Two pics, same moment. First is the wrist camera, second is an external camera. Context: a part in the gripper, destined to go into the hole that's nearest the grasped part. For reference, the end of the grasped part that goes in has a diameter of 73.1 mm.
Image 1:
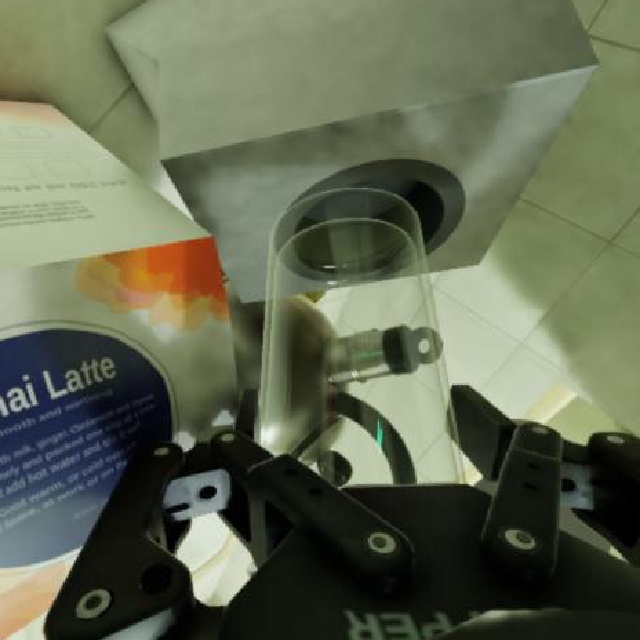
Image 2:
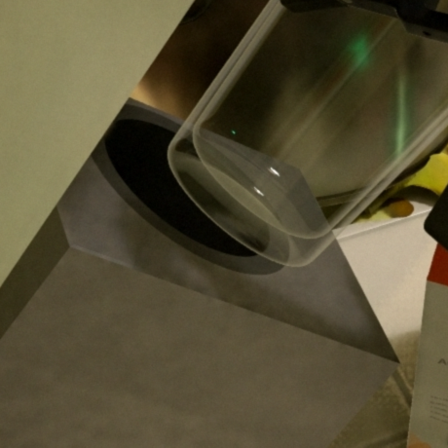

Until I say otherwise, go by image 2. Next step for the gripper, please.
Tilt the part's back end 6° towards the camera, pivoting on its leading end. Move the part 19 mm left and 4 mm away from the camera. Then slide it straight in.
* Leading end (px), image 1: (342, 232)
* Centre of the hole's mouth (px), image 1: (365, 234)
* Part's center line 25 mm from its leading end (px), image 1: (344, 281)
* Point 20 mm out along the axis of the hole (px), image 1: (372, 269)
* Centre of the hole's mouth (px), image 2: (188, 186)
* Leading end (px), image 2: (235, 208)
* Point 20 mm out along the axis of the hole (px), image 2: (218, 147)
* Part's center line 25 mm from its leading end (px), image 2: (277, 158)
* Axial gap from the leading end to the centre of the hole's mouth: 7 mm
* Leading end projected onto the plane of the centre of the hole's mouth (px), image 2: (225, 221)
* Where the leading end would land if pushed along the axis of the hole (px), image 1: (340, 220)
